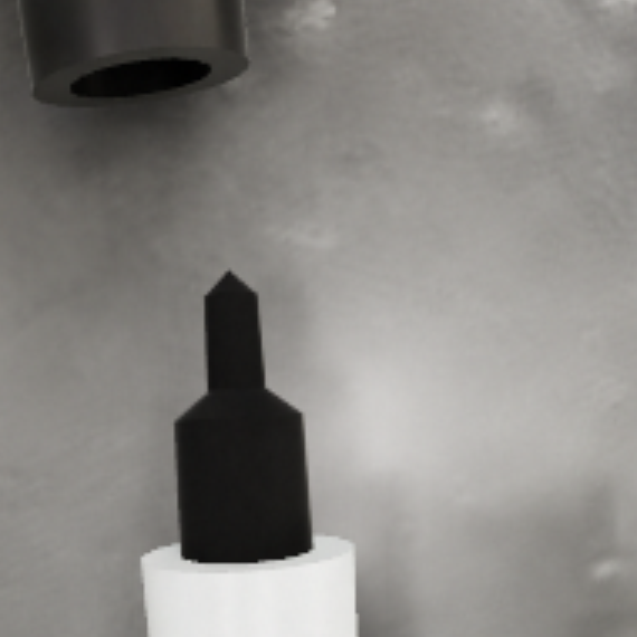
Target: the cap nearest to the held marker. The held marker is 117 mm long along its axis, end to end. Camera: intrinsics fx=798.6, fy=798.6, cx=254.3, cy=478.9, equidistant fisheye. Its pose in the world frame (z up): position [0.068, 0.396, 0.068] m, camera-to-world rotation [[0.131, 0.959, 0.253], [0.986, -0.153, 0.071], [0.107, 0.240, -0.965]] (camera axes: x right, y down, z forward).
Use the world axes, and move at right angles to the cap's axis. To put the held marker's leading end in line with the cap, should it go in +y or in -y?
-y
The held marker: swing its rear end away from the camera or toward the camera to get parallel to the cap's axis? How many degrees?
Away, 10°
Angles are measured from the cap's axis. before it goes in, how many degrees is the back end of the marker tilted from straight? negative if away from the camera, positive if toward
+10°
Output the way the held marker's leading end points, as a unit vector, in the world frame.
[-0.98, 0.08, -0.17]
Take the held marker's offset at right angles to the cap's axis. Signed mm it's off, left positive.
-4.6 mm
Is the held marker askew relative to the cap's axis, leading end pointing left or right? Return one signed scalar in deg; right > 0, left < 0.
4
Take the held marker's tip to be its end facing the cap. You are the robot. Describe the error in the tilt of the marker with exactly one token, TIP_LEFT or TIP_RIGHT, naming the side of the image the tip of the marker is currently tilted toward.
TIP_RIGHT
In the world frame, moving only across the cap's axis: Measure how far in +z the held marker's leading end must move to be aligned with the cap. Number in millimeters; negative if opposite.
0.2
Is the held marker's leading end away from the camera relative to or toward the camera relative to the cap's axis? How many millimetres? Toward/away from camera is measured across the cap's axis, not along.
Away, 0.4 mm
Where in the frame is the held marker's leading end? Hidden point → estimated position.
(229, 269)
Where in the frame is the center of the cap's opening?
(140, 79)
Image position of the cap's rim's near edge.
(135, 60)
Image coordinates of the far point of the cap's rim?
(145, 94)
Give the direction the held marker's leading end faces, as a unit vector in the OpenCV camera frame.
[-0.06, -0.99, -0.08]
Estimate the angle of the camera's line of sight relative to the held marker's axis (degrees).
79°
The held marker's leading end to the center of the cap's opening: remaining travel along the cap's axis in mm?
15.2 mm
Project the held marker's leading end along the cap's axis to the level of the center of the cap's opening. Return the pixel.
(202, 72)
